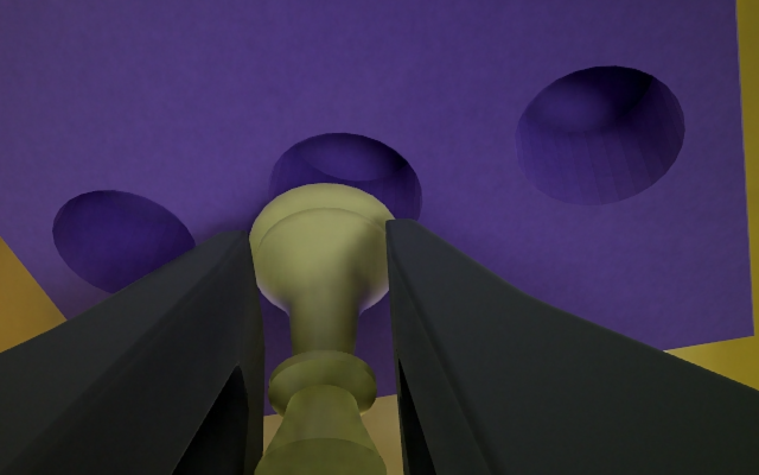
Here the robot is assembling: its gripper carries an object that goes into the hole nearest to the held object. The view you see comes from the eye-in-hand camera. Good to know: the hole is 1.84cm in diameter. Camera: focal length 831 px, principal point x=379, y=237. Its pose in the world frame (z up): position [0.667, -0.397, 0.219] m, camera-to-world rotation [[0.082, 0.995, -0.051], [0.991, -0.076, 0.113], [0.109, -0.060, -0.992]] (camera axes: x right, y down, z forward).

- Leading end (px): x=325, y=241
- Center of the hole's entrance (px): x=345, y=197
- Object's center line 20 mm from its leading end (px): x=327, y=374
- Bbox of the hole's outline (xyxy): [268, 133, 421, 255]
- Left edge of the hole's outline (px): x=267, y=186
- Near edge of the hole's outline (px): x=355, y=133
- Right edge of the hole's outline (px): x=421, y=209
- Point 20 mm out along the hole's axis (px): x=328, y=319
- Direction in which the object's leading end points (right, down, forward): [-0.06, -0.64, 0.76]
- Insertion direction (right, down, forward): [0.05, -0.65, 0.76]
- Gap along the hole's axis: 6 mm
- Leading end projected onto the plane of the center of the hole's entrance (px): x=330, y=209
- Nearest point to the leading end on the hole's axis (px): x=340, y=229

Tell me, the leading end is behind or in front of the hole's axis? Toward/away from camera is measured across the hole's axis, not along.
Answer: Behind

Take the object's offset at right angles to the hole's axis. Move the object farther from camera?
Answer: No

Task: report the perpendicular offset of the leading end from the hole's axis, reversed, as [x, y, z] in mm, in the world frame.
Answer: [-1.1, 1.7, 1.5]

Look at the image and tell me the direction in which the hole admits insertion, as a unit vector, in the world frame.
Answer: [-0.68, 0.19, -0.71]

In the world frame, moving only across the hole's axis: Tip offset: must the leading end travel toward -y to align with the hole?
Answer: No

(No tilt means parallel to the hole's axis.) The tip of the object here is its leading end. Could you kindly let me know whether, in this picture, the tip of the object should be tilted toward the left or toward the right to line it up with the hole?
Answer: The tip should be tilted toward the right.

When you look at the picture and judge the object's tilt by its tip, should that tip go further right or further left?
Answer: The tip should go further right.

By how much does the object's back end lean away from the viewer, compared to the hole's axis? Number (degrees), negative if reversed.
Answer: -1

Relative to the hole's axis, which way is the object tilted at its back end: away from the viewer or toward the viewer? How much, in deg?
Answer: 1 degree toward

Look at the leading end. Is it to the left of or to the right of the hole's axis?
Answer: Left
